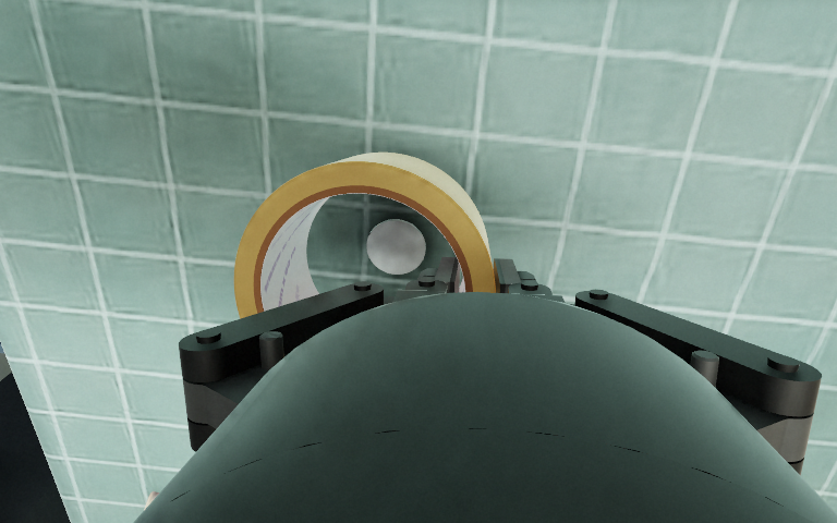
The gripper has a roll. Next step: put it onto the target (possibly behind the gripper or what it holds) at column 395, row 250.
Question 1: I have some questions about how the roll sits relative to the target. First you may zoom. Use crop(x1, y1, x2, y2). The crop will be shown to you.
crop(240, 60, 530, 350)
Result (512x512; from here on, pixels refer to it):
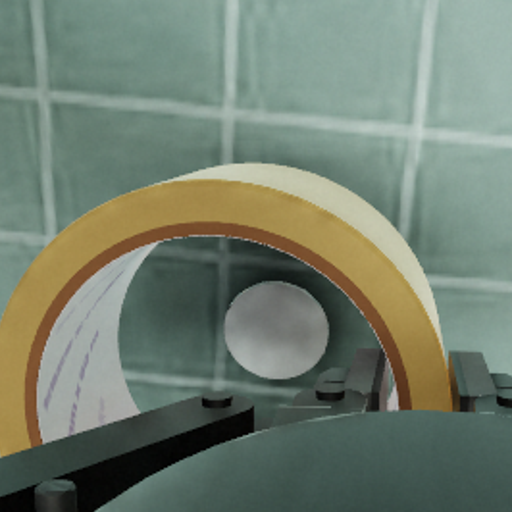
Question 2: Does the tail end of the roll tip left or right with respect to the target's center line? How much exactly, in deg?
4 degrees left
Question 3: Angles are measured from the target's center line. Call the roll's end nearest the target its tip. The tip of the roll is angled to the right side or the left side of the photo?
It is angled to the right side.
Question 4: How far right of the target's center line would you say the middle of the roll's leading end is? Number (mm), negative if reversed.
-4
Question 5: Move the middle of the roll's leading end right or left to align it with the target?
Right
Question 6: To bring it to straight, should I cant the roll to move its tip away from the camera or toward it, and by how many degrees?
Tip toward the camera, 10°
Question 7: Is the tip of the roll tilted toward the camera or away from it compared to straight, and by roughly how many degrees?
Away from the camera, 10°
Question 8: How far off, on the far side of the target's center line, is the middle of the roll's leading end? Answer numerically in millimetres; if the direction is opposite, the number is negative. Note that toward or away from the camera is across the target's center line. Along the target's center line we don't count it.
-1
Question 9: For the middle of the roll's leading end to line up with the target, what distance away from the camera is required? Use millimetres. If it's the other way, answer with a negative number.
+1
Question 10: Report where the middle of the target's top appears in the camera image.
[274, 336]
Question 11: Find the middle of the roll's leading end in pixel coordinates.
[256, 348]
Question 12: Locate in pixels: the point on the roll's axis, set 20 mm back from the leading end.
[243, 370]
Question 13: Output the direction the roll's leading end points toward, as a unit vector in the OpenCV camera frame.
[0.09, -0.27, 0.96]
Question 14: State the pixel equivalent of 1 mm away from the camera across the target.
3.3
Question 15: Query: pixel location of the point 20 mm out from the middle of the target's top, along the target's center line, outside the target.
[266, 369]
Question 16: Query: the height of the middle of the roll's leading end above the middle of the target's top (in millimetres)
11
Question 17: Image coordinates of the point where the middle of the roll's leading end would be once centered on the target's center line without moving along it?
[270, 354]
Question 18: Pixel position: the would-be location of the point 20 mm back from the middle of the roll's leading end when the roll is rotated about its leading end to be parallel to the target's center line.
[246, 384]
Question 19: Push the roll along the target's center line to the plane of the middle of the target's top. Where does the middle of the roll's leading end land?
[261, 330]
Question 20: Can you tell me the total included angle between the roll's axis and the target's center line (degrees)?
11
